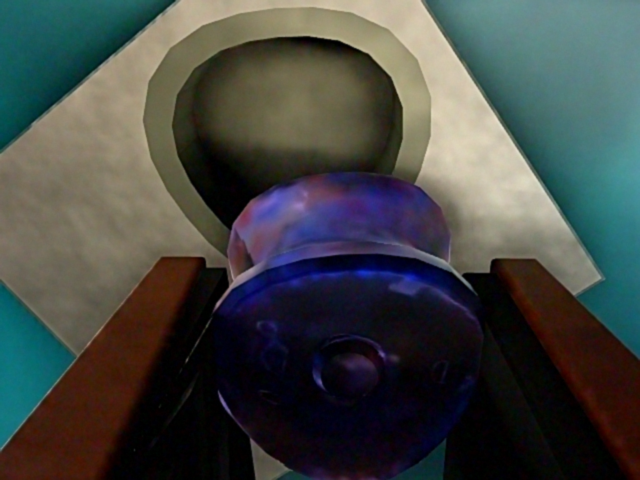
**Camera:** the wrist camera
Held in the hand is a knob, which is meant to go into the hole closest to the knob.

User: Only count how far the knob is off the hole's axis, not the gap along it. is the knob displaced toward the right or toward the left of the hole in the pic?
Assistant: toward the right

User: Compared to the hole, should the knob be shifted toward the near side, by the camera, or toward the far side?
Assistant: Toward the near side, 11.4 mm.

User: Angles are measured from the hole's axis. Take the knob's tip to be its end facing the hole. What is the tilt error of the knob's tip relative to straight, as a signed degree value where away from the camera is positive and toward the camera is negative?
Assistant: -4°
